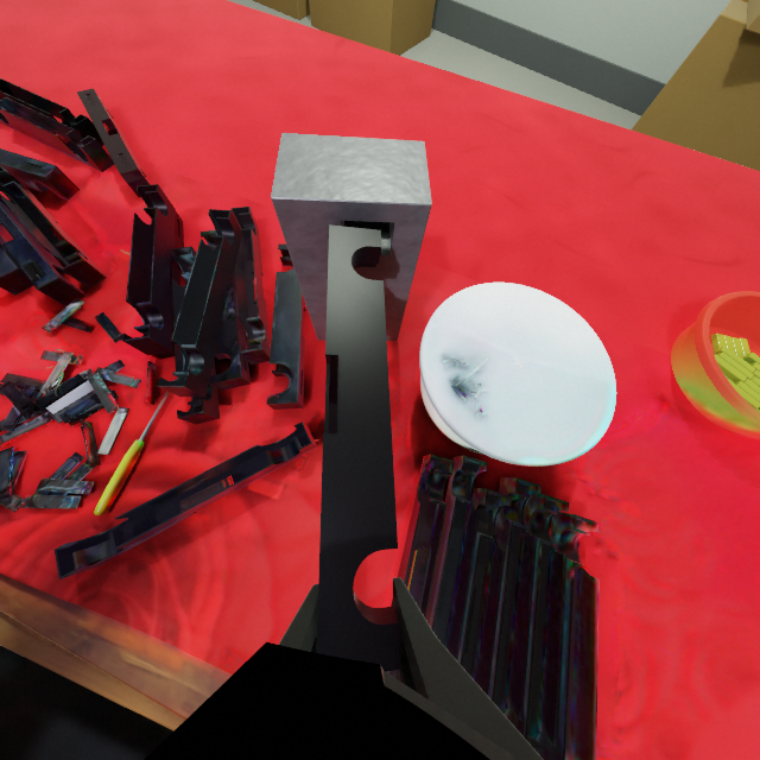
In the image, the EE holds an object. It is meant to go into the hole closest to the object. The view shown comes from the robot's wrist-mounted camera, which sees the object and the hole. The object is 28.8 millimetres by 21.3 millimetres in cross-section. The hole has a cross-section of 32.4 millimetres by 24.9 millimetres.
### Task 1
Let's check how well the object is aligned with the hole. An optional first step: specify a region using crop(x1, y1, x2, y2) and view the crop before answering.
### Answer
crop(180, 130, 470, 420)
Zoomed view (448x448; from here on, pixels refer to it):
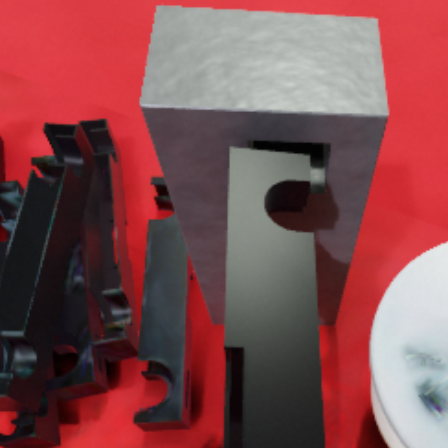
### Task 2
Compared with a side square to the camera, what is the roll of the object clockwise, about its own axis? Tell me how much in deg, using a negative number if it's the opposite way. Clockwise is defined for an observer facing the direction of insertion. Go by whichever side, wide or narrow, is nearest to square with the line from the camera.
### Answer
4
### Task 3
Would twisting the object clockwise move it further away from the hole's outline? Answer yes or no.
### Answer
Yes
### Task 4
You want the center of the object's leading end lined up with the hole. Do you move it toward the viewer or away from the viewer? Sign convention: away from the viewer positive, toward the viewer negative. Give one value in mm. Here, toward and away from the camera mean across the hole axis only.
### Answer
7.2
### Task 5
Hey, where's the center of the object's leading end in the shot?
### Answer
(268, 174)
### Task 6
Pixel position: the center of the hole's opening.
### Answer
(288, 168)
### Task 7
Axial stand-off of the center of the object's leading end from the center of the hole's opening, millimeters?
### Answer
11.4 mm
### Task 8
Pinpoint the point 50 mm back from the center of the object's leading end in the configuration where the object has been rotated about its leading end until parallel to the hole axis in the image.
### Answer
(266, 285)
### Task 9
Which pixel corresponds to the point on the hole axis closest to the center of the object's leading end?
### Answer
(289, 190)
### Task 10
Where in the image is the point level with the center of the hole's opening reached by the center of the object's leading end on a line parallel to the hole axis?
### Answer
(268, 152)
